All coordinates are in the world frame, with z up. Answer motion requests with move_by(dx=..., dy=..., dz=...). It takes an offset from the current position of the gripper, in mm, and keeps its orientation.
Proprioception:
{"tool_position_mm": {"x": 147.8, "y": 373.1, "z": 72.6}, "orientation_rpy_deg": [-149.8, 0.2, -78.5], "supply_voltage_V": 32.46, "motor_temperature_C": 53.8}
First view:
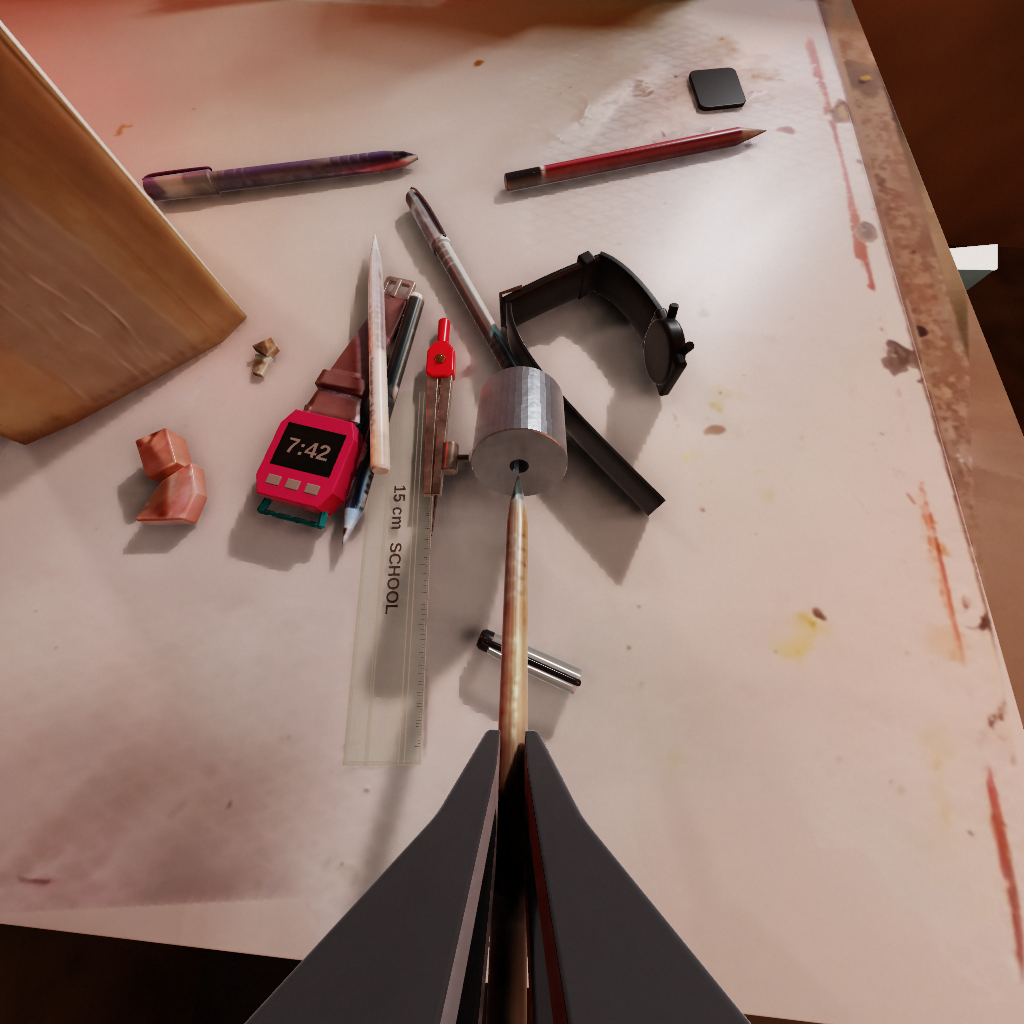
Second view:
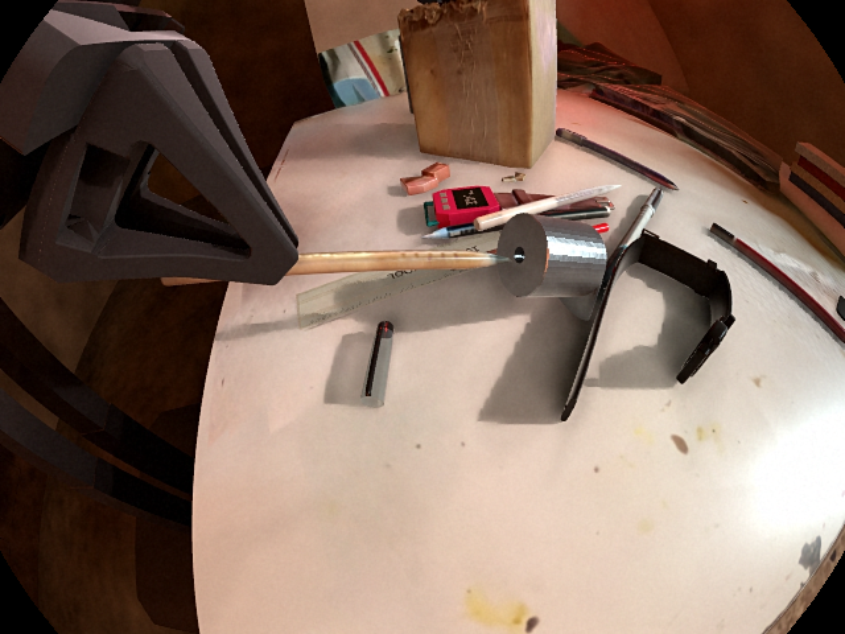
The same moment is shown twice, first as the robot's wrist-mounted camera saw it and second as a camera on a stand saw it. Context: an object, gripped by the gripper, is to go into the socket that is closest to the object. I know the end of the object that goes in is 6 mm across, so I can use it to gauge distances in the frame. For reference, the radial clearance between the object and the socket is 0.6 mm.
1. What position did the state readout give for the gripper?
{"x": 147.8, "y": 373.1, "z": 72.6}
